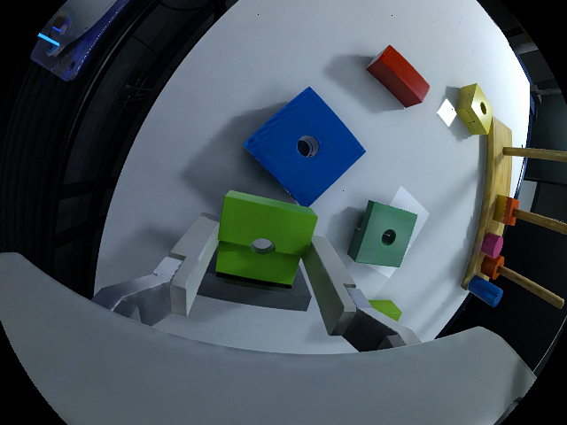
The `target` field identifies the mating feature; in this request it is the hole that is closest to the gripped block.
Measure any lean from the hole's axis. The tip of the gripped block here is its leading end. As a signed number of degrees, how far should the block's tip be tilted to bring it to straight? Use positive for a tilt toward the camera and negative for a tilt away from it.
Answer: +4°
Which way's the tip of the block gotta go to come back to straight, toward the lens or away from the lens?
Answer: Toward
